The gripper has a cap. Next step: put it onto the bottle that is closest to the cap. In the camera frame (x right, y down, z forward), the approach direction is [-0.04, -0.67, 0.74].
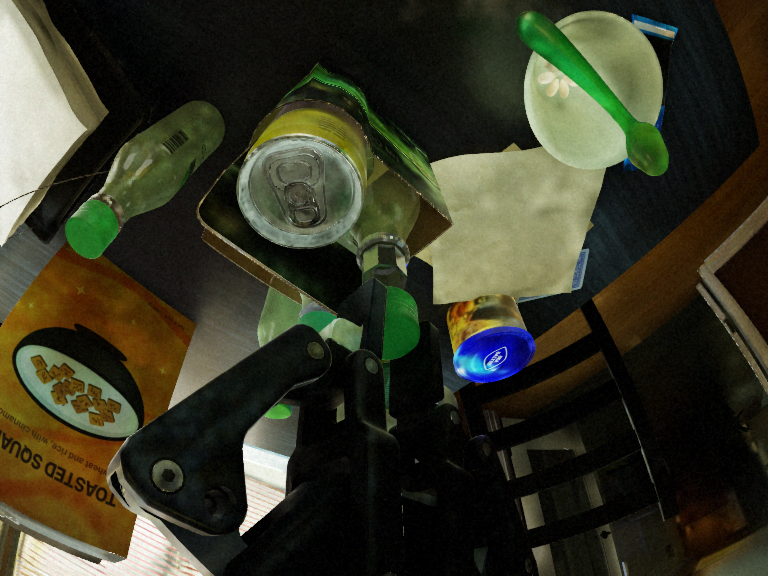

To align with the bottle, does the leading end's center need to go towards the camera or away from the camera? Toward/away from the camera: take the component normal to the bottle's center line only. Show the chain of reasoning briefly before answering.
Leading end at (385, 309), bottle at (384, 281)
Gap along the axis ≈ 13.5 mm
Pushed straight on, it lands at (384, 287)
Its miss has a component of 6.2 px away from the camera
Scale that way ≈ 1.68 px/mm
Offset = 6.2 / 1.68 = 3.7 mm
Final answer: towards

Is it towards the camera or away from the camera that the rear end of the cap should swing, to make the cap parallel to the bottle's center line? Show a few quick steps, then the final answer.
If it were straight, the cap would be seen about 46° from end-on
It's seen about 38° from end-on
Its rear end leans 46 - 38 = 8° towards the camera, so its leading end points away from the camera
Final answer: away

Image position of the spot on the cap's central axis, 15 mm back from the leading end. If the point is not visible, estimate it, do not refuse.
(387, 332)

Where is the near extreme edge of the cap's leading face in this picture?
(384, 284)

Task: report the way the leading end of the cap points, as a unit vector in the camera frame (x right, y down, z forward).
[-0.04, -0.56, 0.83]

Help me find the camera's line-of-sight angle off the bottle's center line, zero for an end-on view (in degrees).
41°

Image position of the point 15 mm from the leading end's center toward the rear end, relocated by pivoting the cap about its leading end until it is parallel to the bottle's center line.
(387, 336)

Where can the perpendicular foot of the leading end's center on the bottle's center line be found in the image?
(385, 302)
